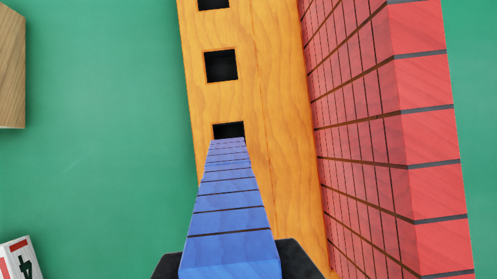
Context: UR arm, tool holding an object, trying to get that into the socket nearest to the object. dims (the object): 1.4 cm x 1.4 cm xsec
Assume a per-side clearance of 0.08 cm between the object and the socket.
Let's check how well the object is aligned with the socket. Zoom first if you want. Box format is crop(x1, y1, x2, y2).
crop(150, 100, 280, 230)
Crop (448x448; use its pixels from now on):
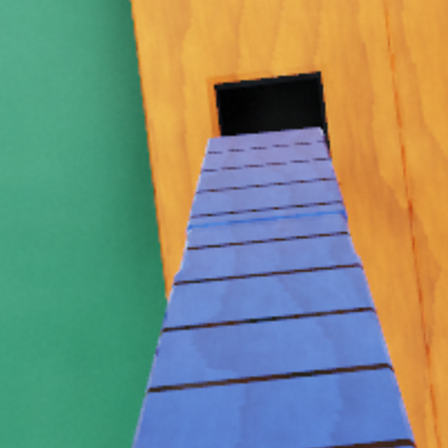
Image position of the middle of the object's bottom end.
(270, 188)
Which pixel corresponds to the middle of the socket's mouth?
(274, 130)
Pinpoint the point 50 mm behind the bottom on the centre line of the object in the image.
(273, 272)
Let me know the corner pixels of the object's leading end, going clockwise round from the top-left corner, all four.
(207, 138), (321, 126), (332, 238), (219, 250)
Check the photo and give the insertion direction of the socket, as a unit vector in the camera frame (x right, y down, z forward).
[-0.04, 0.02, 1.00]
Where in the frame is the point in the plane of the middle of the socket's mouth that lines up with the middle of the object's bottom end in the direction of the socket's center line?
(270, 185)
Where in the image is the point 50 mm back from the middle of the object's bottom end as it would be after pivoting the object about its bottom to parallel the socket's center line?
(269, 197)
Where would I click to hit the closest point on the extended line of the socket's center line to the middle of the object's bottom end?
(274, 125)
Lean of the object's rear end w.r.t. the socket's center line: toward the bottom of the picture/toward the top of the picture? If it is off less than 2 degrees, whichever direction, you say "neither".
Down
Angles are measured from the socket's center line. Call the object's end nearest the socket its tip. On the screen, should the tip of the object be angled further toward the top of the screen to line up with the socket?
No
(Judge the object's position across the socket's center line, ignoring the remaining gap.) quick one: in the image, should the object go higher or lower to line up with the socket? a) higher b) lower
a
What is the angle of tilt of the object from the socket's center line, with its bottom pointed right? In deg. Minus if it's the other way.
0
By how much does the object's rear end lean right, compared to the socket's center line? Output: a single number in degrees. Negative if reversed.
0
